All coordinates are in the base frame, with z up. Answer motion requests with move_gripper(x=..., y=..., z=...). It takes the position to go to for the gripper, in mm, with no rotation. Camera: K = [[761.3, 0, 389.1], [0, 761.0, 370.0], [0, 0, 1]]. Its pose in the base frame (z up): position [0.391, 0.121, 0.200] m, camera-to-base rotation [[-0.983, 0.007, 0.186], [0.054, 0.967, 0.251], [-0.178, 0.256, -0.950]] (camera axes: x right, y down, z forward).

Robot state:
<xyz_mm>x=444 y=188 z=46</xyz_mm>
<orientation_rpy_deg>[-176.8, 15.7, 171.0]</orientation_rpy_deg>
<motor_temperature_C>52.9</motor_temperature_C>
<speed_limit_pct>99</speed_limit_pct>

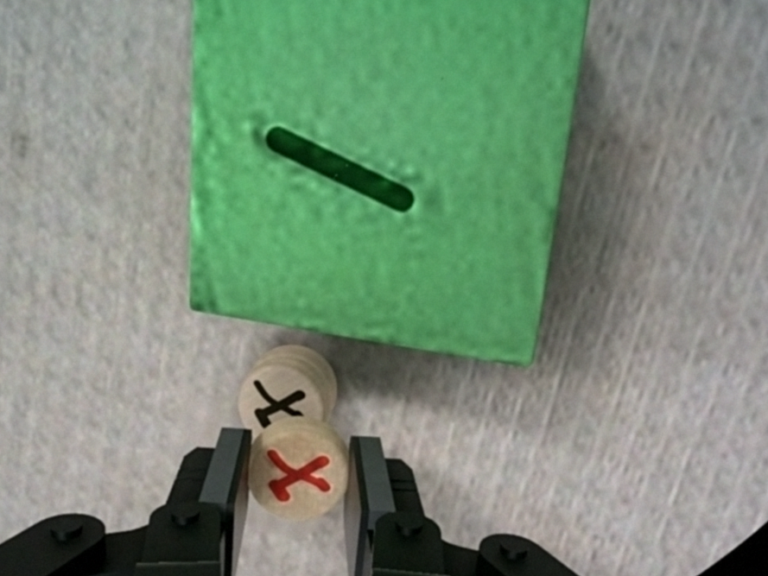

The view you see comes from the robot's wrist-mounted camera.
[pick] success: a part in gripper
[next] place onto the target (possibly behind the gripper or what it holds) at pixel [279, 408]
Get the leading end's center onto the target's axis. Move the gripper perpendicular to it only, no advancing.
move_gripper(x=453, y=180, z=46)
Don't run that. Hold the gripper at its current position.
move_gripper(x=444, y=188, z=46)
